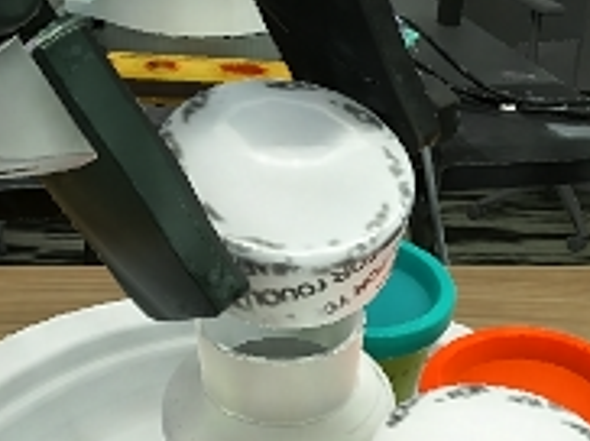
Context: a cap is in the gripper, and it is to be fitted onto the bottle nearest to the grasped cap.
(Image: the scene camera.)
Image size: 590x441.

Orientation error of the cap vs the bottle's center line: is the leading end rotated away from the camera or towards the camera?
Away
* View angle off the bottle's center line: 56 degrees

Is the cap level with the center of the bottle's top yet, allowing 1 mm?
No
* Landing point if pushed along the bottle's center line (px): [281, 312]
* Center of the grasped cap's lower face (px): [280, 241]
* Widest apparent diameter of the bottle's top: 173 px
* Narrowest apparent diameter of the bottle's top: 96 px
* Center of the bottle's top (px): [280, 311]
